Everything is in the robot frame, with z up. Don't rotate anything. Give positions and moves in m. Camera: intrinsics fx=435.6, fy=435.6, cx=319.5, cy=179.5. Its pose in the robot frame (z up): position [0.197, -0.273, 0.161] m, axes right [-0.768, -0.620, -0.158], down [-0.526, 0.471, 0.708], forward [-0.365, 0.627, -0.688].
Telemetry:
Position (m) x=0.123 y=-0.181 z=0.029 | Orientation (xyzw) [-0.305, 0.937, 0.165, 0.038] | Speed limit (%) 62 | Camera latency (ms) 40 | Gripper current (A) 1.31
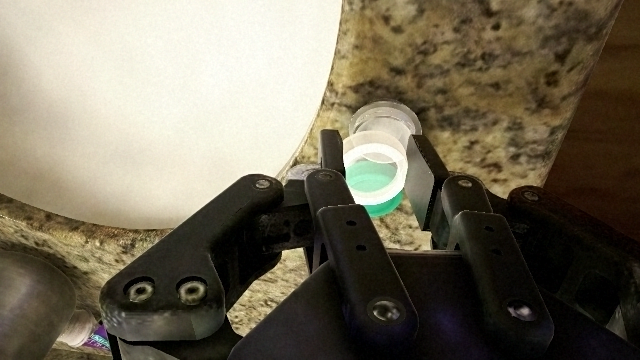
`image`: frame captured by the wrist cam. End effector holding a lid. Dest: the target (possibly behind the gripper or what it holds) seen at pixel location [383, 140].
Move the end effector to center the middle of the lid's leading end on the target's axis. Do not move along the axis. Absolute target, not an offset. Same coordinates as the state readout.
x=0.120 y=-0.185 z=0.029
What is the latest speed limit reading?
62%
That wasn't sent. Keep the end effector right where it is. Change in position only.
x=0.000 y=0.000 z=0.000
